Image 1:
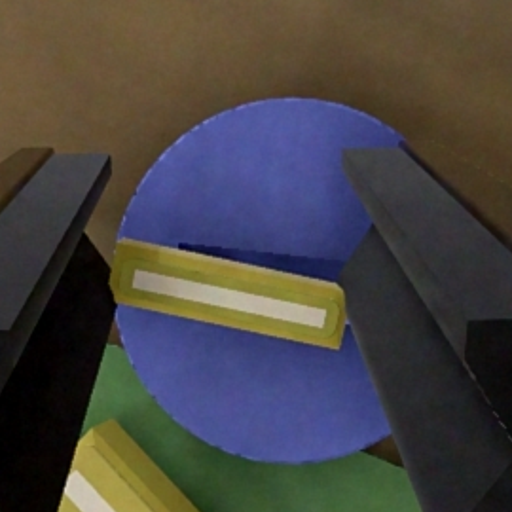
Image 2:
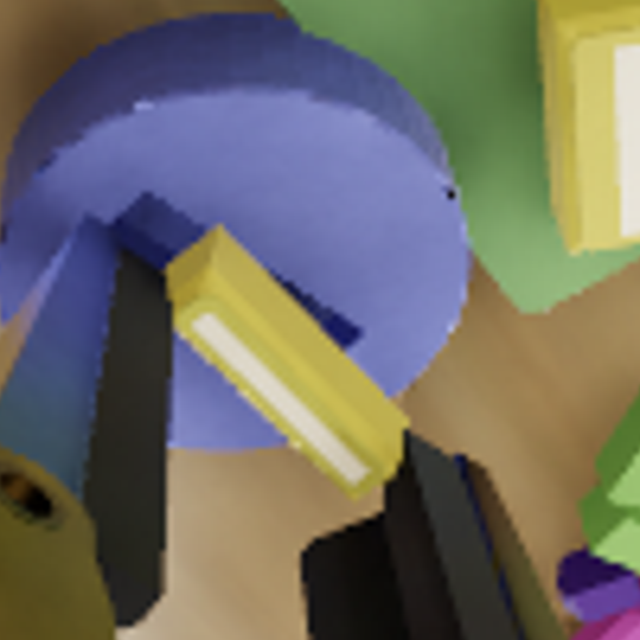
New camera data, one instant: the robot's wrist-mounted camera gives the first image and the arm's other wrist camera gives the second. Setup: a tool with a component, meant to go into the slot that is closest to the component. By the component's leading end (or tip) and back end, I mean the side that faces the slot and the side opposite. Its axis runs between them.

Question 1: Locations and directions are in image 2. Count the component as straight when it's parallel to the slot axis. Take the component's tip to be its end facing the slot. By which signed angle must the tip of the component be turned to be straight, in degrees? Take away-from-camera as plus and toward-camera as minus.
-13.0°

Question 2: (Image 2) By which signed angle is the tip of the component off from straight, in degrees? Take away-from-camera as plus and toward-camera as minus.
+13.0°

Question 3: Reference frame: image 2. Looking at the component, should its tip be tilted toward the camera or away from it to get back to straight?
toward

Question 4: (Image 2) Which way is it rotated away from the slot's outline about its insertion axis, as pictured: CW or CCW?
CW

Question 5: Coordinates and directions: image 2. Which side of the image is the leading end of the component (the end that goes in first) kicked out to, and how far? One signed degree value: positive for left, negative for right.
-7.5°

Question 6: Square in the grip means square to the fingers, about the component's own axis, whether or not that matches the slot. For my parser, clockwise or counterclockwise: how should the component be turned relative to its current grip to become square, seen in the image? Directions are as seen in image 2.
counterclockwise

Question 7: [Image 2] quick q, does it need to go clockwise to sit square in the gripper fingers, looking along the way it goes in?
no

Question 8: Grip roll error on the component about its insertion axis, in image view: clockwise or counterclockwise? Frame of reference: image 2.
clockwise

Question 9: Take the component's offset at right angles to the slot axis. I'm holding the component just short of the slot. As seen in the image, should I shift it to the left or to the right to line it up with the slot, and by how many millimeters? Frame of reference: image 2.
To the left, 5.6 mm

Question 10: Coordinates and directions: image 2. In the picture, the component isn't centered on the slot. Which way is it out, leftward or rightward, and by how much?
Rightward, 5.6 mm

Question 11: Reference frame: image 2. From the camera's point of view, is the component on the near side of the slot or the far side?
The far side.
